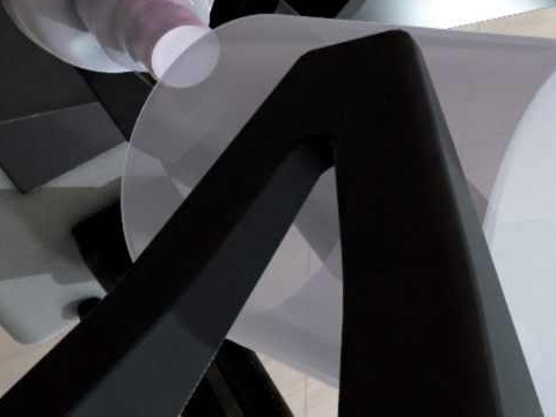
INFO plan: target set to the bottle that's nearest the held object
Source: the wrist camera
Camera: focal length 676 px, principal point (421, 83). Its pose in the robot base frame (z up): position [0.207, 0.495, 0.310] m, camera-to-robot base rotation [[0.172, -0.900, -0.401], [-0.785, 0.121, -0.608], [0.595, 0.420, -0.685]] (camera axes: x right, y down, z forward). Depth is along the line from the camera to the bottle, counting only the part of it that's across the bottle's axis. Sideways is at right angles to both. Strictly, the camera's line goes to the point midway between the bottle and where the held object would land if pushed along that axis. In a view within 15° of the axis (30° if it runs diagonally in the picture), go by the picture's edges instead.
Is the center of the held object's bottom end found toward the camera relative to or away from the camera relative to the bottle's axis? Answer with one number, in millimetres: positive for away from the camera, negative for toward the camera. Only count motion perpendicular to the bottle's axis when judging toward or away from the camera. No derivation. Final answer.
3
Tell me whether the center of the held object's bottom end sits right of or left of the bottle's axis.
left
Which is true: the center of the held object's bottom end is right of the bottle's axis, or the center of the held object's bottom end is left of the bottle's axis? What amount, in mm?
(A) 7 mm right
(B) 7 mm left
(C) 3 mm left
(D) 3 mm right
C
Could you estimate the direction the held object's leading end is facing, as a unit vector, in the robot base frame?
[-0.28, 0.27, -0.92]
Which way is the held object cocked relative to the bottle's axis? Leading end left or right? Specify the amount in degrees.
left, 23°
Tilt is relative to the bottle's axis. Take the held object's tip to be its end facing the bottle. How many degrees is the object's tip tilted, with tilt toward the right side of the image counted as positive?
-23°
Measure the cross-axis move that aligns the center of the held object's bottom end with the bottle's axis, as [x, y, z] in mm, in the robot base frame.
[3.6, -0.5, 0.0]
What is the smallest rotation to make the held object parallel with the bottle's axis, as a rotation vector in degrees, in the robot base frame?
[-16, -17, 0]
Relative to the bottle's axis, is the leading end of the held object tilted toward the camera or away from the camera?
away
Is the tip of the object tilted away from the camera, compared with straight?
Yes
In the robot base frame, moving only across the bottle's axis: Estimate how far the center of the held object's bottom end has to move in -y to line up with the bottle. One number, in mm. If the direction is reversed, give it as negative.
0
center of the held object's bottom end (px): (265, 168)
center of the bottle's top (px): (186, 56)
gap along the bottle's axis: 38 mm
